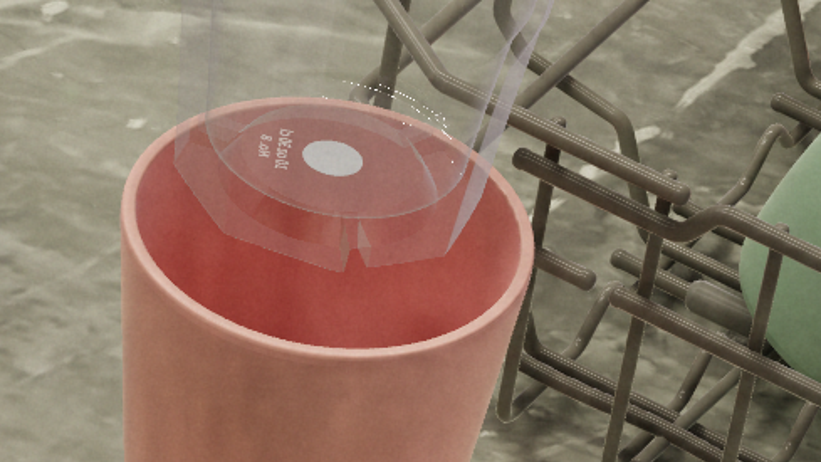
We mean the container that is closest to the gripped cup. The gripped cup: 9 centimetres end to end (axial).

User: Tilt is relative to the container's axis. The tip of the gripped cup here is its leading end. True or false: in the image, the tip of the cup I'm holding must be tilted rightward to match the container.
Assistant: True
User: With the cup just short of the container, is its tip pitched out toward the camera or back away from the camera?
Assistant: Out toward the camera
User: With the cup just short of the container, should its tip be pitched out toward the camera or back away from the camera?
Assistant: Back away from the camera
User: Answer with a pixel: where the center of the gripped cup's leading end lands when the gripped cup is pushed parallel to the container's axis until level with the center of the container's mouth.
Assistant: (326, 193)
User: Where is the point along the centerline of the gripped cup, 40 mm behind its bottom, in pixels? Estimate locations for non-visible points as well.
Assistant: (359, 26)
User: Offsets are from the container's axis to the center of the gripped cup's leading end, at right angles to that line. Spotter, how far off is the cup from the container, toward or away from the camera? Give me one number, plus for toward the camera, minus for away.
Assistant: -9.8 mm
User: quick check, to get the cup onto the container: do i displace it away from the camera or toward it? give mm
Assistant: toward the camera, 9.8 mm
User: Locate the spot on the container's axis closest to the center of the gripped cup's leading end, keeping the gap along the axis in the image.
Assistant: (331, 211)
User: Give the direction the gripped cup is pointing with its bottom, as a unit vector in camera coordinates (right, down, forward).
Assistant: [-0.21, 0.79, 0.58]
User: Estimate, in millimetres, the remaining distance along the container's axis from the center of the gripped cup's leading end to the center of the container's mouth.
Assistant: 3.2 mm
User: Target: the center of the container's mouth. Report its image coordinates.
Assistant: (329, 223)
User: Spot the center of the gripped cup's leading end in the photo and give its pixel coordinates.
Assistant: (327, 182)
